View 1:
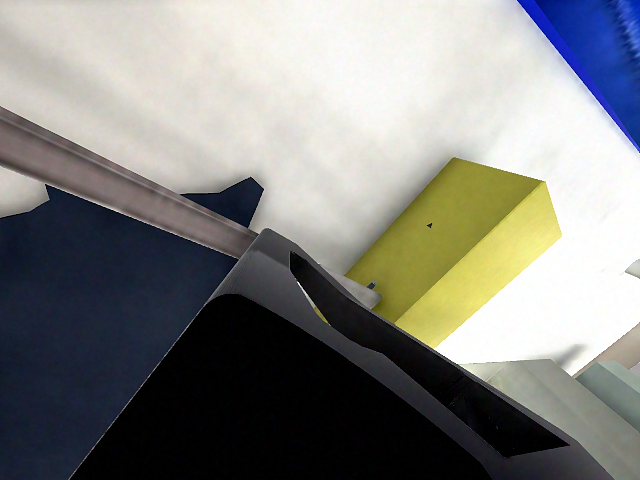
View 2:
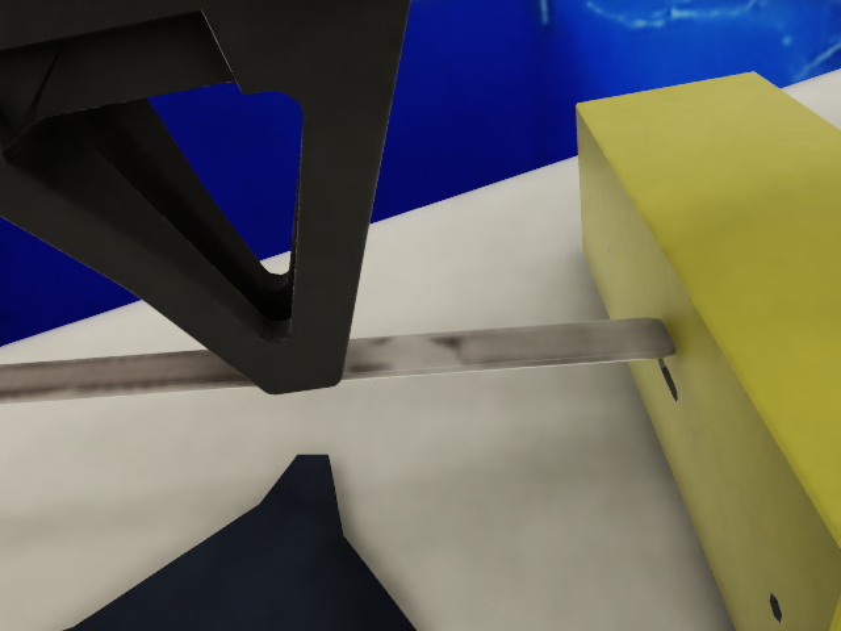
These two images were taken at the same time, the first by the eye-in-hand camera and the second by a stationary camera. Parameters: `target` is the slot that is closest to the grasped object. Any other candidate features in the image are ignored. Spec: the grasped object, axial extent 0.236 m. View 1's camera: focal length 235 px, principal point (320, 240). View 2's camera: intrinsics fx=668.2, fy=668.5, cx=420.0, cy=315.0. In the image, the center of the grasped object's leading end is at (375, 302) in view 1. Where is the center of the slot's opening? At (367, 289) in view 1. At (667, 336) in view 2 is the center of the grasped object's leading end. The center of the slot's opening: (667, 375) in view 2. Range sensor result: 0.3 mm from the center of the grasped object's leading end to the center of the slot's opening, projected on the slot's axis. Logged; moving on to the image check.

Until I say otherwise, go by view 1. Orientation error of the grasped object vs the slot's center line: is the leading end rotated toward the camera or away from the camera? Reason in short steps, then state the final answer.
Leading end at (375, 302)
50 mm back along its center line: (311, 274)
If it were straight, that would be at (308, 266)
The difference has a component of 5.9 px toward the camera
At about 1.36 px/mm, that's 5.9 / 1.36 = 4.3 mm
Its tail end leans asin(4.3 / 50) = 5° that way, so its leading end points away from the camera
Answer: away

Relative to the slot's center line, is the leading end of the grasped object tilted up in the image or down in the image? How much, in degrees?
up, 2°

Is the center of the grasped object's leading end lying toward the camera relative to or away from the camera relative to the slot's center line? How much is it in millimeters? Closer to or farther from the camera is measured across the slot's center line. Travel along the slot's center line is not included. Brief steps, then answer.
View 1: leading end at (375, 302), slot at (367, 289)
View 2: leading end at (667, 336), slot at (667, 375)
Let g be the gap along the axis, d the offset away from view 1's camera, and s the offset downward in view 1
s ≈ 4.0 mm
In view 1 it looks -7.0 mm out along the axis: 0.66 g + 0.75 d - 0.02 s = -7.0
In view 2 it looks -1.4 mm out along the axis: 0.97 g + 0.08 d - 0.22 s = -1.4
Solving: g = 0.2 mm, d = -9.4 mm
Answer: toward, 9.4 mm
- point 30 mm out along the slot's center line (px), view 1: (332, 270)
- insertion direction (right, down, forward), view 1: [0.71, 0.45, 0.55]
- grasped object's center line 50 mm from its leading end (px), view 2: (404, 354)
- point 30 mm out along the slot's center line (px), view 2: (516, 396)
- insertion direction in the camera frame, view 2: [0.98, -0.15, -0.10]
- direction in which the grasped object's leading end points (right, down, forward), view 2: [1.00, -0.07, -0.04]
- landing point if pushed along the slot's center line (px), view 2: (669, 335)
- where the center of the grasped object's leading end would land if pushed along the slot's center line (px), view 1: (376, 302)
